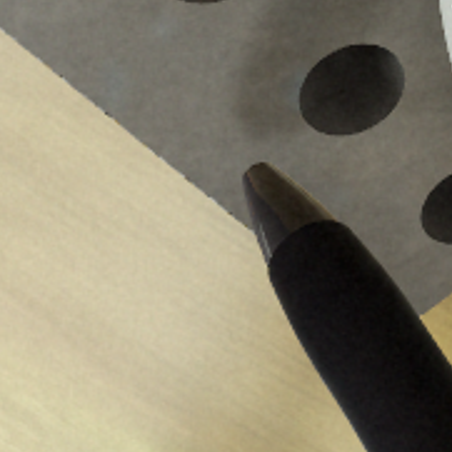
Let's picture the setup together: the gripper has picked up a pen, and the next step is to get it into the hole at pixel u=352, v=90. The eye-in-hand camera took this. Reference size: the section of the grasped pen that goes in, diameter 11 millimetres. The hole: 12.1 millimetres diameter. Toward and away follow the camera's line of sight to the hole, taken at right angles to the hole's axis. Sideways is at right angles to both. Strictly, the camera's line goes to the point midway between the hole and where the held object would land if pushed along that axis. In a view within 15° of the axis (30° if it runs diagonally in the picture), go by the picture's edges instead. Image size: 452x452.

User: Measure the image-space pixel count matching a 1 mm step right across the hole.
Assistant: 9.2
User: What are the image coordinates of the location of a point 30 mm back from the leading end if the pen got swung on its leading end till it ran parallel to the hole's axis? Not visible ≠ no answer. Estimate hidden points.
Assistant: (344, 374)
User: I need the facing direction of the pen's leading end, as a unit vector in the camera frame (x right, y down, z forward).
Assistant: [-0.39, -0.62, 0.68]
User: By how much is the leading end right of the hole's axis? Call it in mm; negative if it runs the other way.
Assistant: -13
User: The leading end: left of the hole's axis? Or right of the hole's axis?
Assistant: Left
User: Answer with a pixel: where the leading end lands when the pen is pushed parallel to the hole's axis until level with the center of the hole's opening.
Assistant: (248, 152)
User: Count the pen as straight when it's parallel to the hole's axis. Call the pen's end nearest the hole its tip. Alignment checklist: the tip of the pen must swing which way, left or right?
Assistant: right
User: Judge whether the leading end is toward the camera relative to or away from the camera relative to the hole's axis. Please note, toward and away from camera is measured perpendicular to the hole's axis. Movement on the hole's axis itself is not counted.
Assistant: Away
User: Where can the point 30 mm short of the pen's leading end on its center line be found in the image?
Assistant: (382, 368)
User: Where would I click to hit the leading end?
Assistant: (258, 175)
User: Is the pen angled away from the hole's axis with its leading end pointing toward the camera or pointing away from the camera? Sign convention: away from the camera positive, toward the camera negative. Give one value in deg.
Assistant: -4
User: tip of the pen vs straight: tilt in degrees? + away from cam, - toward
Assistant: -4°
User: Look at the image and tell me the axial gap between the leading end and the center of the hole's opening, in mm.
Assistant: 4 mm
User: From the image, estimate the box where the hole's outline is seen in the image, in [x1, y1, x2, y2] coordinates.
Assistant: [298, 43, 405, 136]
